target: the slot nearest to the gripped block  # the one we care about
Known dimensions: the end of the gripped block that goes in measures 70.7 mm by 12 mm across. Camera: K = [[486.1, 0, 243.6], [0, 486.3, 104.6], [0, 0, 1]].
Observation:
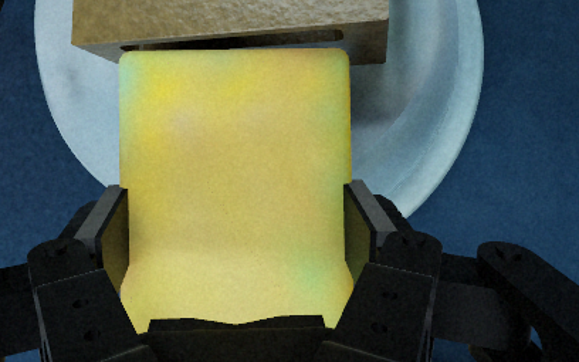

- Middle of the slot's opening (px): (227, 43)
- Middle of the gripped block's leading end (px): (234, 49)
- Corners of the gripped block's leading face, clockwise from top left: (120, 48), (347, 46), (340, 51), (128, 52)
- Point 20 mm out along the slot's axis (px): (228, 105)
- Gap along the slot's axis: 3.0 mm
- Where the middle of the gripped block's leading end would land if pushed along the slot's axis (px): (234, 40)
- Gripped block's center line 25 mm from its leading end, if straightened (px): (234, 130)
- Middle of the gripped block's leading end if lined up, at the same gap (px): (227, 52)
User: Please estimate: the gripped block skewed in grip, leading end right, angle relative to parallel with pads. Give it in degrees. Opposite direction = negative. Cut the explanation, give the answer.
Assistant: 1
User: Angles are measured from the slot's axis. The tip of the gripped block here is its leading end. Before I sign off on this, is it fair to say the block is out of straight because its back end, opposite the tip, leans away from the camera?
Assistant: Yes
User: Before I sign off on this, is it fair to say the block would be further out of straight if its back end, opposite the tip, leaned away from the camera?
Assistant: Yes
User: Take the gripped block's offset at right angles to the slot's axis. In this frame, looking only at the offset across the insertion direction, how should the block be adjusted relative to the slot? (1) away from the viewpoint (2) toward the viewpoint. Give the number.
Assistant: 1
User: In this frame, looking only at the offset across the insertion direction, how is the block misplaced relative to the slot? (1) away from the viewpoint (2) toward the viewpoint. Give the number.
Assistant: 2
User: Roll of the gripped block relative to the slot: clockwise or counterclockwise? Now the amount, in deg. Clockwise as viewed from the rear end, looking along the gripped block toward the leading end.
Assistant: Clockwise, 16°
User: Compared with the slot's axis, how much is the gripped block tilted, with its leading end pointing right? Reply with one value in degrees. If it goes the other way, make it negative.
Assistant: 0
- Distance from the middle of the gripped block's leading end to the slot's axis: 4.0 mm
